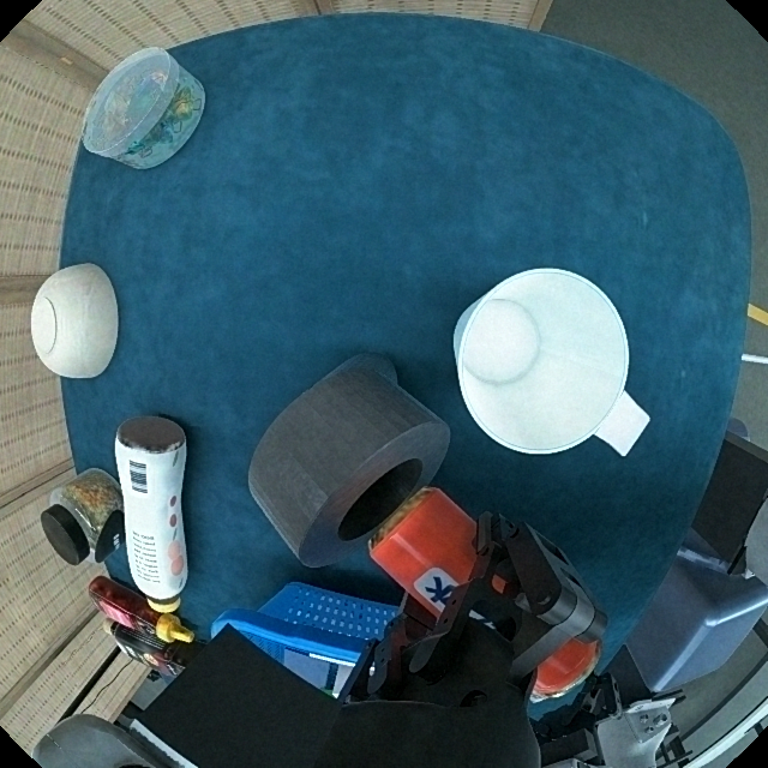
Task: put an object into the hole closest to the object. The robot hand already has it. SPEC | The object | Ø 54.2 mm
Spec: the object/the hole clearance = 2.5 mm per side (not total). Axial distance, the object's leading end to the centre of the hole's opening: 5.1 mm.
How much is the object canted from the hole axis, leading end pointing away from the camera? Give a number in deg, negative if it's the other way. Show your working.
If it were straight, the object would be seen about 75° from end-on
It's seen about 88° from end-on
Its rear end leans 88 - 75 = 13° further from the camera, so its leading end points nearer to the camera
Answer: -13
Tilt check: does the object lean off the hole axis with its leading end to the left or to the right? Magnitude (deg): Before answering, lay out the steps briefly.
Leading end at (396, 514)
50 mm back along its center line: (459, 573)
If it were straight, that would be at (460, 575)
The difference has a component of 0.5 px to the right
At about 1.83 px/mm, that's 0.5 / 1.83 = 0.3 mm
Its rear end leans asin(0.3 / 50) = 0° that way
Answer: 0°
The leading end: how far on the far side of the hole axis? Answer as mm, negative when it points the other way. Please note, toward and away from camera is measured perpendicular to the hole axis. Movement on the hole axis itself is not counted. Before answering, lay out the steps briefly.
Leading end at (396, 514), hole at (382, 501)
Gap along the axis ≈ 5.1 mm
Pushed straight in, it lands at (390, 508)
Its miss has a component of 10.2 px further from the camera
Scale that way ≈ 0.52 px/mm
Offset = 10.2 / 0.52 = 19.6 mm
Answer: 19.6
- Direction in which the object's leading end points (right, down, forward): [-0.70, -0.64, 0.30]
